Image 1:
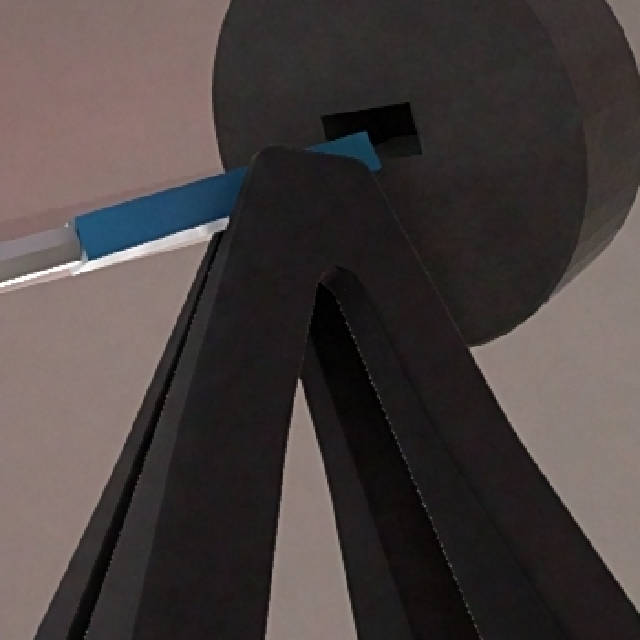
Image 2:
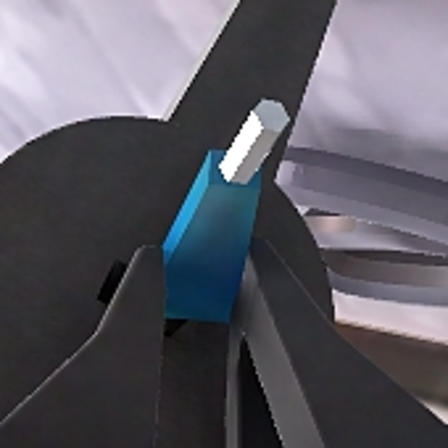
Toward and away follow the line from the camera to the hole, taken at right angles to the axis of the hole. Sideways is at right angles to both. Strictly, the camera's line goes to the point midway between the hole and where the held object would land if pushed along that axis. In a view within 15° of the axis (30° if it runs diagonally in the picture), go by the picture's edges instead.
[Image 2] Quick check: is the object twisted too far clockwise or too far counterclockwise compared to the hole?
counterclockwise
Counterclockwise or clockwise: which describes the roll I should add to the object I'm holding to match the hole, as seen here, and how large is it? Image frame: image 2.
Clockwise, 17°.
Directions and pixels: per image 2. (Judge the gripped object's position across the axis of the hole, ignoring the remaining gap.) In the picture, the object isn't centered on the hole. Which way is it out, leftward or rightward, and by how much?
Rightward, 3 mm
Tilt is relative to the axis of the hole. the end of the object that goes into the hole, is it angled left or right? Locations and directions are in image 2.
right
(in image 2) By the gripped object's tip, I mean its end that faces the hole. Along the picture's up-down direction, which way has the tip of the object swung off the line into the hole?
Downward
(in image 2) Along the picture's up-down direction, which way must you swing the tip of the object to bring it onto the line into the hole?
Upward
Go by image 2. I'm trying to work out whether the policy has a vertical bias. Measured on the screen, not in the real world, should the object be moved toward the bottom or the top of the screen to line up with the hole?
Top
